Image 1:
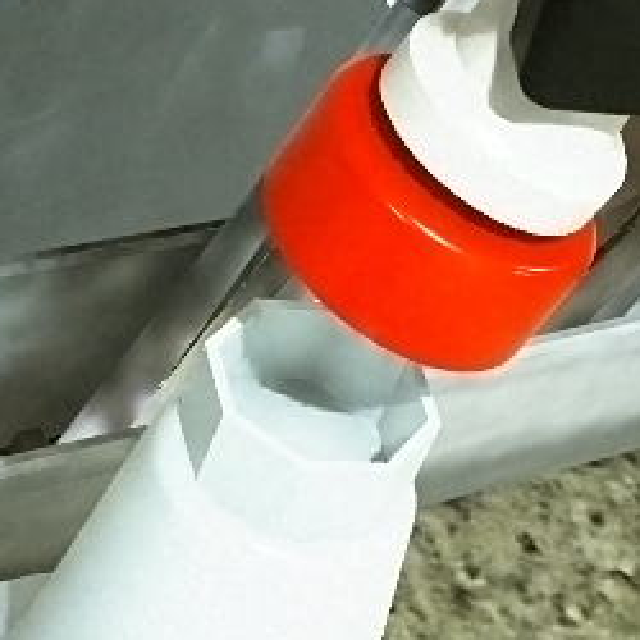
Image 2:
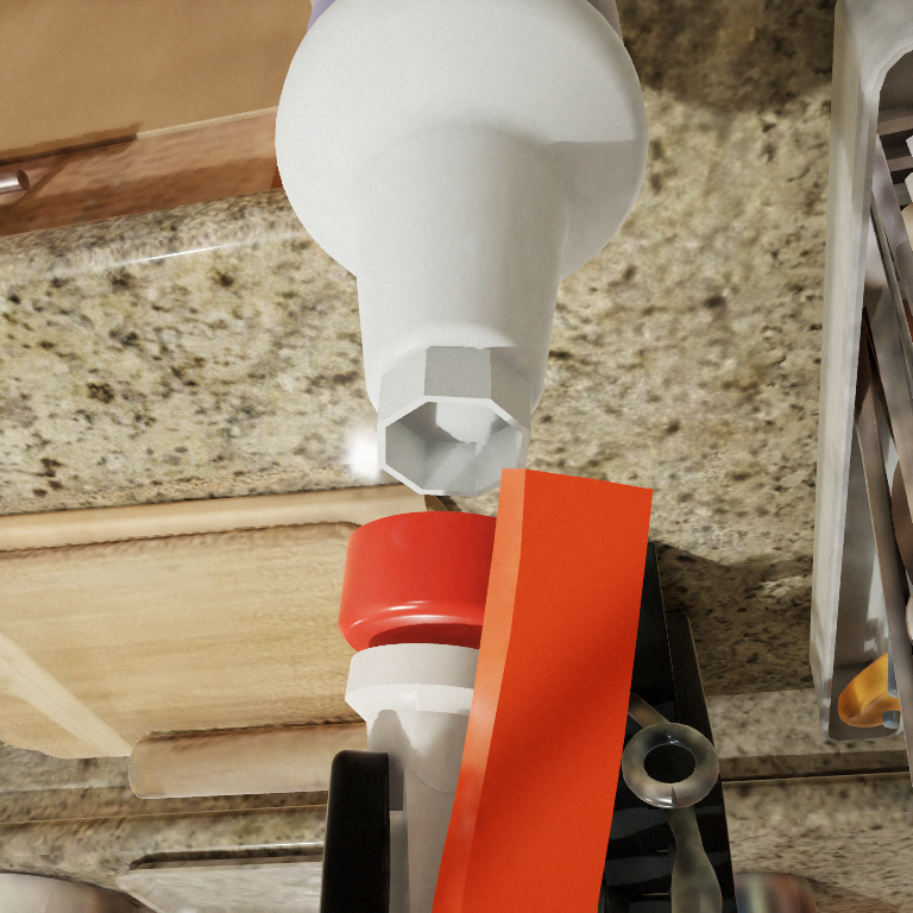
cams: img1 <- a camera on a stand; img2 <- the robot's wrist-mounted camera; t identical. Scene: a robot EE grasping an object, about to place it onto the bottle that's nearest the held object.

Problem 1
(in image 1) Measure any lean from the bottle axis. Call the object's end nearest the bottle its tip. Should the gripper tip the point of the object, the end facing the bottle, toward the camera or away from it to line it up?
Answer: Away from it

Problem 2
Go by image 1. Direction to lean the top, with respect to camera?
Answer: Toward the camera.

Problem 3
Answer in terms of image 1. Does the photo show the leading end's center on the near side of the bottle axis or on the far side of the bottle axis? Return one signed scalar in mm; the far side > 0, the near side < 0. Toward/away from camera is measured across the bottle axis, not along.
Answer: 1.3

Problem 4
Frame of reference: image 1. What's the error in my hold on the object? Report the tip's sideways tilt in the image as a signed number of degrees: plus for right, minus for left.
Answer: -11°

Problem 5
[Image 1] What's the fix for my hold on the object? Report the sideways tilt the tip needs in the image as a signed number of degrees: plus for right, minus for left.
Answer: 11°
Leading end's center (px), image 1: [398, 252]
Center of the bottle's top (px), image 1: [323, 383]
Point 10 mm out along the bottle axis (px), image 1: [352, 320]
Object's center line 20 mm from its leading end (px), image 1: [500, 121]
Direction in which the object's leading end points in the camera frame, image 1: [-0.53, 0.64, 0.56]
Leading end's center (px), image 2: [451, 554]
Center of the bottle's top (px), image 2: [452, 449]
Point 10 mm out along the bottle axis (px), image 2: [451, 495]
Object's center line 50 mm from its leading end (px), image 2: [430, 905]
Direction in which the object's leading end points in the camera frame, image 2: [0.05, -0.88, 0.47]
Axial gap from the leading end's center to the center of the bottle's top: 20.3 mm
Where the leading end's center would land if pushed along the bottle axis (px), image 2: [454, 456]
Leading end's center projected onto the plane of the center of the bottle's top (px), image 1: [339, 381]
